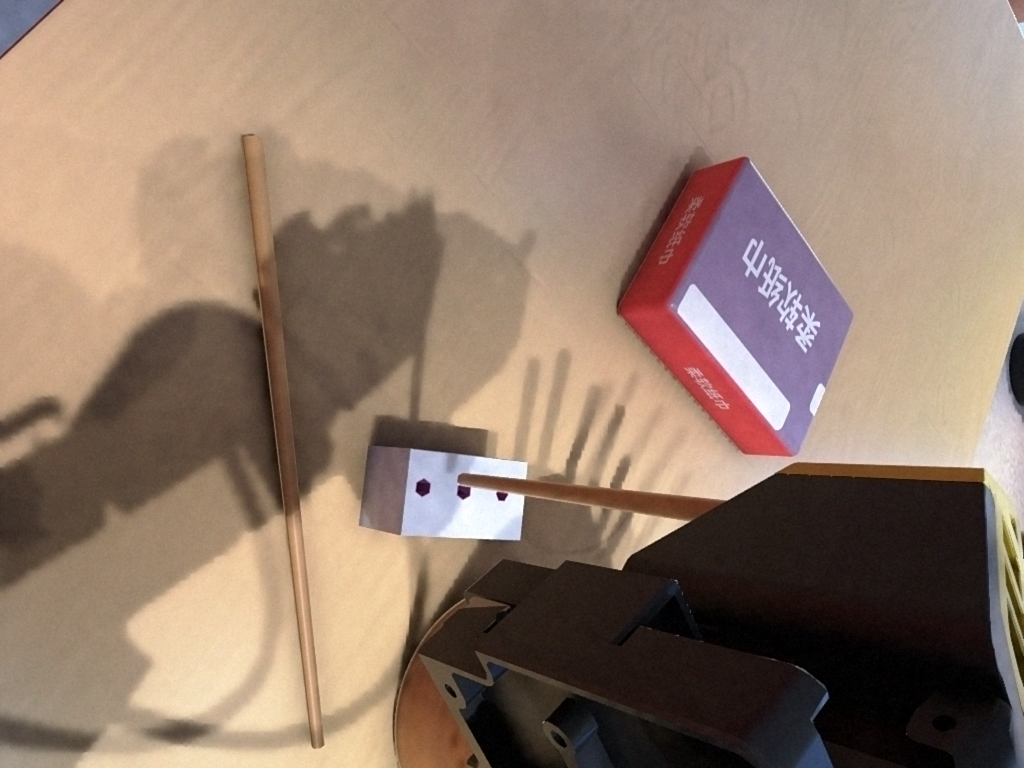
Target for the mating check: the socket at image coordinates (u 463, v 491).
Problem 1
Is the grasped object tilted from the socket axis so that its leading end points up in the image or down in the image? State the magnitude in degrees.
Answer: 0°
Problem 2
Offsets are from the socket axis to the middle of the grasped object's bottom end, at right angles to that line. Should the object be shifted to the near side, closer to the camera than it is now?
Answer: No
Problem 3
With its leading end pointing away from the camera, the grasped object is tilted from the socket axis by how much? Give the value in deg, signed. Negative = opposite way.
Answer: +3
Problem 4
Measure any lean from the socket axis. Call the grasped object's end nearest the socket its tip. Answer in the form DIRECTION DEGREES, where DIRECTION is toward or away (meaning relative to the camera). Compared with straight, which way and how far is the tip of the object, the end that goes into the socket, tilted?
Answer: away 3
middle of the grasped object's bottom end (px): (462, 479)
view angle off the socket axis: 35°
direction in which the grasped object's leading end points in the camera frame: [-0.56, 0.03, 0.83]
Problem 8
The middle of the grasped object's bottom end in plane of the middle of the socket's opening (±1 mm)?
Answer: no
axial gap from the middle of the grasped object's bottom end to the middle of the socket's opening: 9.5 mm
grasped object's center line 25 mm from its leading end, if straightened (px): (503, 484)
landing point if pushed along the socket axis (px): (447, 477)
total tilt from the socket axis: 3°
